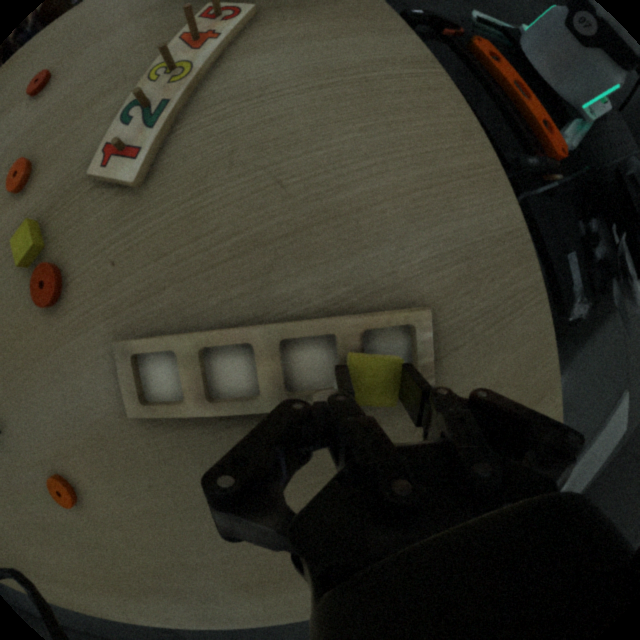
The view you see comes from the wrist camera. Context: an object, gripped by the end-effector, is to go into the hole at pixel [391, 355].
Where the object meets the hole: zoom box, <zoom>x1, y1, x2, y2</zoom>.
<zoom>280, 290, 460, 470</zoom>
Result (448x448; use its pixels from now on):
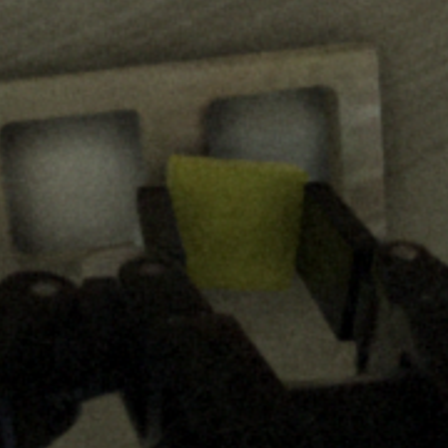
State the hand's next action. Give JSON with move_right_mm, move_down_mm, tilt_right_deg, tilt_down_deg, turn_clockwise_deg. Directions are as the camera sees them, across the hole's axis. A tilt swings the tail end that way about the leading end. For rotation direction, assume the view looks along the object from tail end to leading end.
{"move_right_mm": 14.7, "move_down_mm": -12.3, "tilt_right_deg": 3, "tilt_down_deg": -3, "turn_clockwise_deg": -11}
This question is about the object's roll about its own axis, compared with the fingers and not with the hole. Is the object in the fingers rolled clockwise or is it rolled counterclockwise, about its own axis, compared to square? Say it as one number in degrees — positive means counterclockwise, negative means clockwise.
-5.9
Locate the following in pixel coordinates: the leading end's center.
(226, 217)
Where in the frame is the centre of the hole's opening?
(278, 162)
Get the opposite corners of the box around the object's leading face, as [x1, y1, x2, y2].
[154, 153, 296, 276]
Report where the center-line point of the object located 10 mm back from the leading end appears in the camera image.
(235, 230)
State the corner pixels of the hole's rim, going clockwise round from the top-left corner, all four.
(203, 99), (337, 83), (345, 219), (215, 241)
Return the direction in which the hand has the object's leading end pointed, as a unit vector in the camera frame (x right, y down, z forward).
[-0.04, -0.10, 0.99]
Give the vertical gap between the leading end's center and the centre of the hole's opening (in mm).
5.5
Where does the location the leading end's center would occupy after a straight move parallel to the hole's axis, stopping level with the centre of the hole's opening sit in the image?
(220, 212)
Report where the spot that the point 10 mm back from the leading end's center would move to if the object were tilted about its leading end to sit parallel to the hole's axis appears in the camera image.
(237, 228)
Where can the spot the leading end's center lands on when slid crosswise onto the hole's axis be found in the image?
(285, 166)
